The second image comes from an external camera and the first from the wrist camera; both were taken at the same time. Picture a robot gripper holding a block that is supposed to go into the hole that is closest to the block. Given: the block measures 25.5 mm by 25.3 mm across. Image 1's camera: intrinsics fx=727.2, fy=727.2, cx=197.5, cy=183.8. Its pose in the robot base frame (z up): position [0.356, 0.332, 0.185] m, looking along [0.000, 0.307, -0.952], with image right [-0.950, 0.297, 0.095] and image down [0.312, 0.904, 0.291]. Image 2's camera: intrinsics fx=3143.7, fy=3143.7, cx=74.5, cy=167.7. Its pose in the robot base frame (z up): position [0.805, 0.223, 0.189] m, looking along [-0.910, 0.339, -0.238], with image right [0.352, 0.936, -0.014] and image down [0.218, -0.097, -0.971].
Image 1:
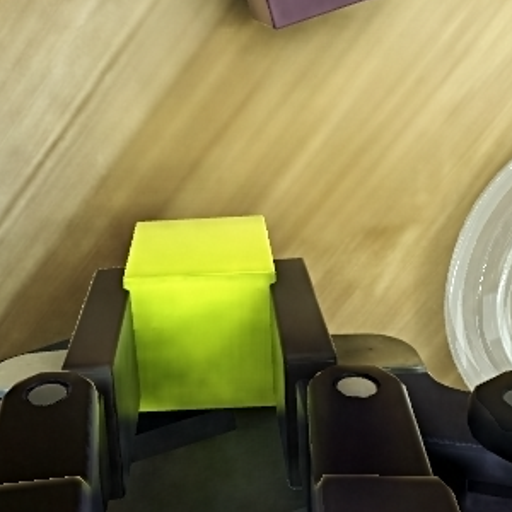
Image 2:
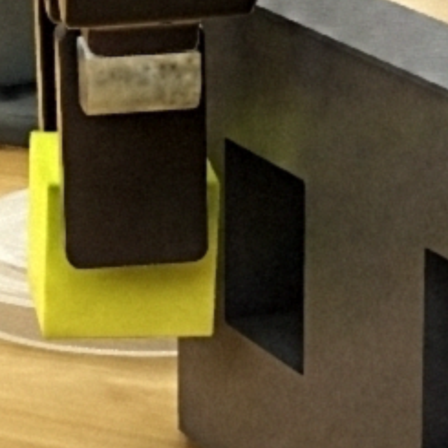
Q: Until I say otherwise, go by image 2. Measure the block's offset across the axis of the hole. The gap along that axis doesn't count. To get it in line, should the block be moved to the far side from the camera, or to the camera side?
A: To the camera side, 11.6 mm.
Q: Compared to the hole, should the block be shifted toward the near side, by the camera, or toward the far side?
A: Toward the near side, 11.6 mm.
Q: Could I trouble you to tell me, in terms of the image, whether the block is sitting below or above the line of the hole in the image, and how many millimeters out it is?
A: Above, 4.6 mm
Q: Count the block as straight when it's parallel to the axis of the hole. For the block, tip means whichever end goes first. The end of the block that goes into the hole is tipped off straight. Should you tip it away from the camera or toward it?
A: away
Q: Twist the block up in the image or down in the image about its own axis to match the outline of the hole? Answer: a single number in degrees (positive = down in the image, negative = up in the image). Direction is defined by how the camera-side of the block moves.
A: -6
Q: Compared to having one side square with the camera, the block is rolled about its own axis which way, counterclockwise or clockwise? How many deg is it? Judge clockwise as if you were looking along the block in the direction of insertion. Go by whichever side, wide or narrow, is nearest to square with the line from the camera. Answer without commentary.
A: clockwise, 21°
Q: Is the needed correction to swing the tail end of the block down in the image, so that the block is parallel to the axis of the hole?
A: yes
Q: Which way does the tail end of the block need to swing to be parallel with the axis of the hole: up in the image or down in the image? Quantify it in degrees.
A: down, 5°
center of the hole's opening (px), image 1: [153, 405]
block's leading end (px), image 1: [207, 369]
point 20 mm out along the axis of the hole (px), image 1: [120, 319]
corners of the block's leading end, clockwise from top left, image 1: [147, 337], [267, 331], [279, 407], [136, 413]
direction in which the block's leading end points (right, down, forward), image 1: [0.06, 0.94, 0.33]
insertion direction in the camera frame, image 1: [0.30, 0.90, 0.31]
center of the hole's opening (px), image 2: [263, 254]
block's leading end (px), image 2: [204, 231]
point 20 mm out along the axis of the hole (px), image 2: [142, 268]
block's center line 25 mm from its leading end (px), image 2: [45, 233]
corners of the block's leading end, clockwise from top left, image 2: [195, 127], [220, 182], [213, 337], [188, 276]
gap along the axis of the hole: 4.6 mm
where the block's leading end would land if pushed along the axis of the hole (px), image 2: [231, 228]
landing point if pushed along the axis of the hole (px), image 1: [214, 388]
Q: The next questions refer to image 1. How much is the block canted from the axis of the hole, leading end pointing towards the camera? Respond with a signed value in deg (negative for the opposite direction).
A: -3
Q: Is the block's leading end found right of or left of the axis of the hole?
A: right
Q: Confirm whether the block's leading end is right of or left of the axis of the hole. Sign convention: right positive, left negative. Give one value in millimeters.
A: 12.2
